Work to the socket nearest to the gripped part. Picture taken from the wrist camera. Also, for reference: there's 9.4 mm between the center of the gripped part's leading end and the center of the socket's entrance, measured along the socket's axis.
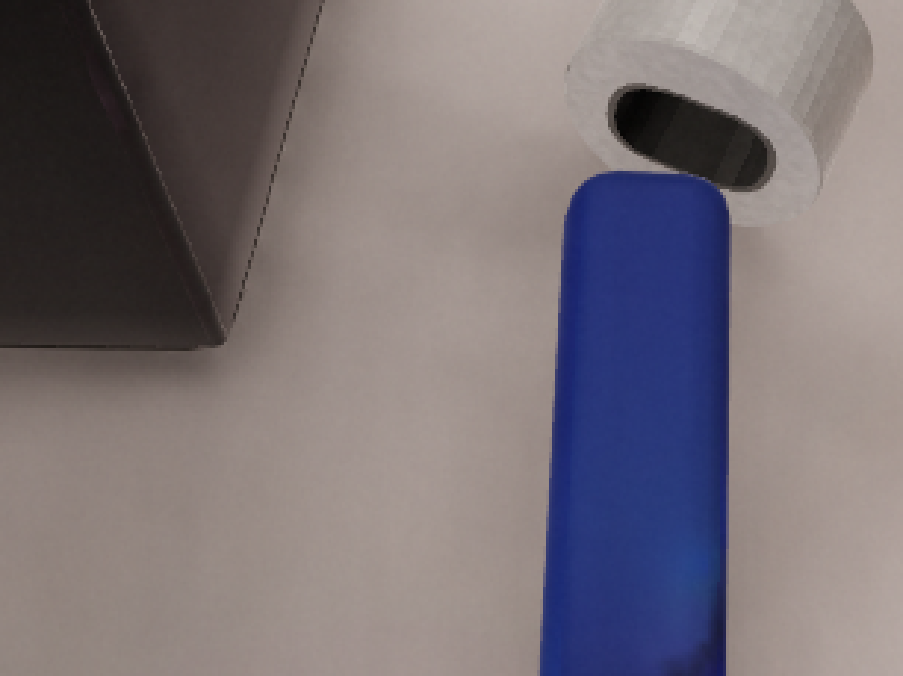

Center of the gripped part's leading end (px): (647, 183)
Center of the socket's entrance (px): (690, 139)
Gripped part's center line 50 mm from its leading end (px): (634, 604)
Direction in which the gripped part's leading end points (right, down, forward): [0.01, -0.93, 0.36]
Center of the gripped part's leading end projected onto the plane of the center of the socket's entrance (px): (679, 121)
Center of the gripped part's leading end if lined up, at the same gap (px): (659, 200)

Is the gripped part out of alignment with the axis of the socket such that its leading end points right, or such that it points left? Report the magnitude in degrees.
Left, 21°

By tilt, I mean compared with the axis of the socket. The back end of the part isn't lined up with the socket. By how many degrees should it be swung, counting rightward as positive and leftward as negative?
-21°

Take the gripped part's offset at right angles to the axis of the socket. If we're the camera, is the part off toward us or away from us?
toward us

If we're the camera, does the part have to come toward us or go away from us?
away from us

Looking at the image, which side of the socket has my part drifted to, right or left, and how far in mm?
Left, 2 mm

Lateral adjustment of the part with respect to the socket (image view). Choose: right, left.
Right
